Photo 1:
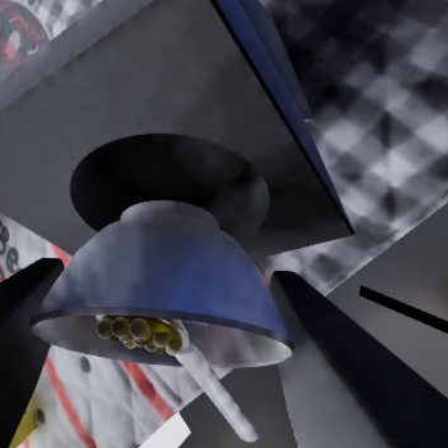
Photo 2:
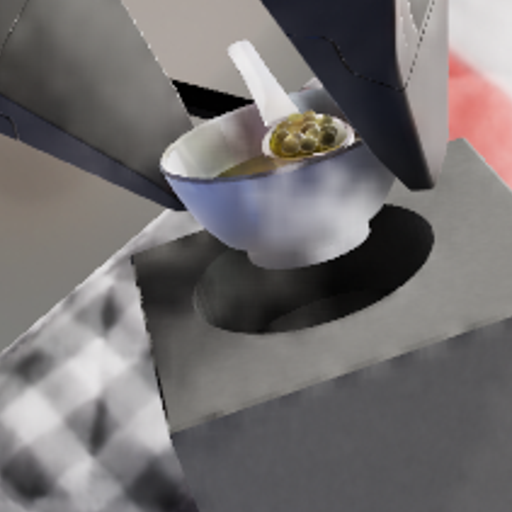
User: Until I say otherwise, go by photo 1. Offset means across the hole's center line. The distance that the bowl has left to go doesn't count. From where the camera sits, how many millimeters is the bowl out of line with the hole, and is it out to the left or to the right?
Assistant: 0.6 mm, to the right
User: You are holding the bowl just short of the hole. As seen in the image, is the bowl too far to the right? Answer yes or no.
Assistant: Yes
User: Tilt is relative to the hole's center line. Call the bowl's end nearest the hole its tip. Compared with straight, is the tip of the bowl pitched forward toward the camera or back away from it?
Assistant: The tip is pitched forward toward the camera.
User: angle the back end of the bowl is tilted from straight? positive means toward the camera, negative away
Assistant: -6°
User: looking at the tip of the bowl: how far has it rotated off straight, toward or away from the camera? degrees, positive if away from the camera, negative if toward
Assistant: -6°
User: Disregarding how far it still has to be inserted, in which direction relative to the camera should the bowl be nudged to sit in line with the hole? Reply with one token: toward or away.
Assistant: toward
